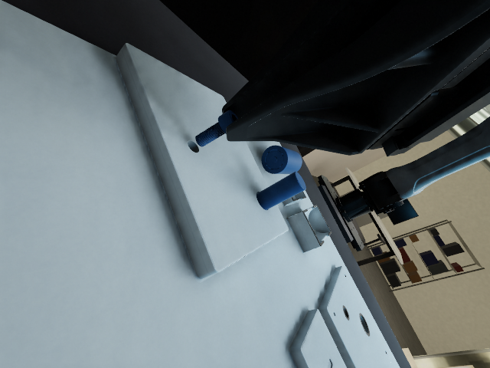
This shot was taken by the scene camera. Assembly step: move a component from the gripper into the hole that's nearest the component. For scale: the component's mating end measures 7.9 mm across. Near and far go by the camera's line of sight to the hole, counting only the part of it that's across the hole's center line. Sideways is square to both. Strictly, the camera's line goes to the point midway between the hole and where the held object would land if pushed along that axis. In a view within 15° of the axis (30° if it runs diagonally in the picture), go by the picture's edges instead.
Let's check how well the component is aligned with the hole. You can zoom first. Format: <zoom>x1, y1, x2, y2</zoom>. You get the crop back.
<zoom>170, 70, 270, 170</zoom>
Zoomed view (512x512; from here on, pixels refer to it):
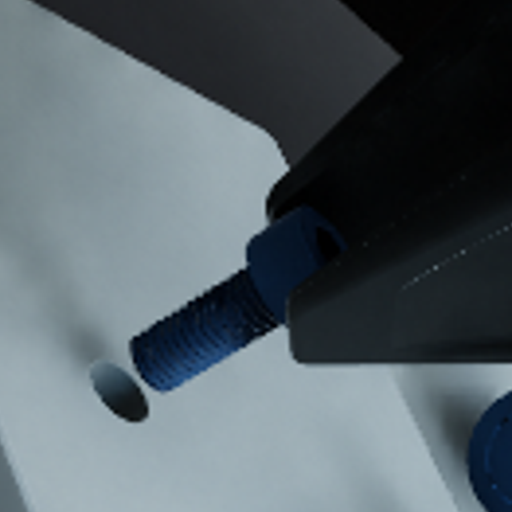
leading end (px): [150, 365]
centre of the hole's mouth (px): [120, 390]
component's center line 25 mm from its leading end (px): [312, 265]
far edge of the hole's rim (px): [134, 378]
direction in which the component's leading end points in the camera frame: [-0.83, 0.38, 0.41]
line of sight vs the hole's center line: 58°
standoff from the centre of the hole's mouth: 5.5 mm
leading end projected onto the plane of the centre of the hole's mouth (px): [121, 389]

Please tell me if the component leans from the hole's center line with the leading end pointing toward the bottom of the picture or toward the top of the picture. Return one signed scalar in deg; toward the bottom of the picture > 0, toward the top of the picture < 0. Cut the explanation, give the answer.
-7

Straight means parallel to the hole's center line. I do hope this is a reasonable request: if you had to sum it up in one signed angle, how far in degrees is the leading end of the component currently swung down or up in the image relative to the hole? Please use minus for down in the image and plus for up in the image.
+7°

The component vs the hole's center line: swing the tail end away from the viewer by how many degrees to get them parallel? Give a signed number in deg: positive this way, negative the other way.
0
